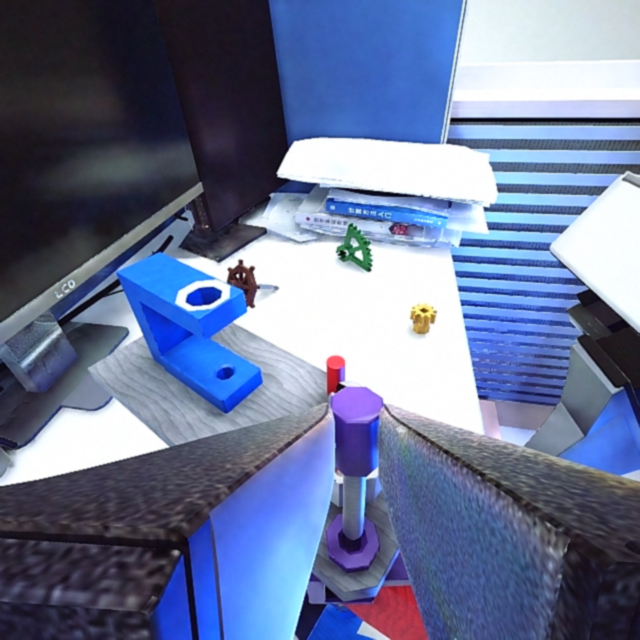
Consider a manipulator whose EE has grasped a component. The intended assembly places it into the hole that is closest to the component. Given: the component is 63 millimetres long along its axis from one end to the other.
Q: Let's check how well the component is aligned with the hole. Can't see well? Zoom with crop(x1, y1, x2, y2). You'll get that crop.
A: crop(300, 480, 410, 590)
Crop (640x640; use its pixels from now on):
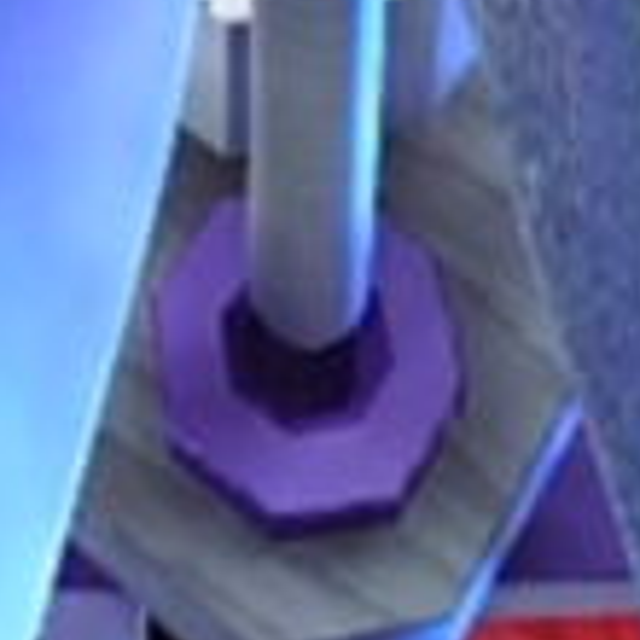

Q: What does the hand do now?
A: Tilt the component's tail end 7° toward the camera, pivoting on its lower end. Move the component 0.5 mm toward the camera. Then slide it straight in.
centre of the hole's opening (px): (306, 340)
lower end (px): (306, 317)
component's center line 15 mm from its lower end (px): (311, 172)
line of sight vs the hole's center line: 21°
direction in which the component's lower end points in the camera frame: [0.03, 0.85, 0.53]
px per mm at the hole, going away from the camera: 17.9
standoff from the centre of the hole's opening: 1.9 mm
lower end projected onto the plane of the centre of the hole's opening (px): (305, 330)
